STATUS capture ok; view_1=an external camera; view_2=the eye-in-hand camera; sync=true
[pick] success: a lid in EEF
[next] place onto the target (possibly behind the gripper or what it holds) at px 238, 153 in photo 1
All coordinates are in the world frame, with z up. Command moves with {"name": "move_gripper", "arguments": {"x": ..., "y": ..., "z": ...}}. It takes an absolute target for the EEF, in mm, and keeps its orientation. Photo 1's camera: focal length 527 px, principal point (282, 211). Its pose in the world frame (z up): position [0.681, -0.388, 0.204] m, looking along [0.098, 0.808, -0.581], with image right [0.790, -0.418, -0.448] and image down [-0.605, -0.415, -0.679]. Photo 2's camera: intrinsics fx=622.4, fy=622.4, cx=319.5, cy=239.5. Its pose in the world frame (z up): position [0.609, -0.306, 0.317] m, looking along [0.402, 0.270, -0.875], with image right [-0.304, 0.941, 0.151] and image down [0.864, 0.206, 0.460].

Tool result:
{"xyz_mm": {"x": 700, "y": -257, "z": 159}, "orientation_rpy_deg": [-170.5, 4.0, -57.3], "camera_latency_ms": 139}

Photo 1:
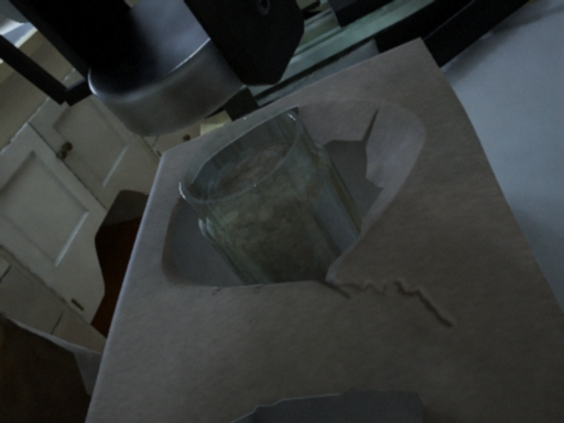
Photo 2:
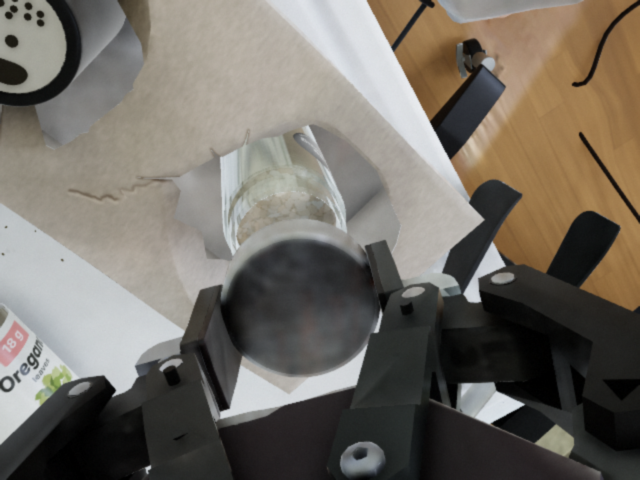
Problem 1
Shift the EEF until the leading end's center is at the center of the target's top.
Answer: {"name": "move_gripper", "arguments": {"x": 697, "y": -258, "z": 133}}
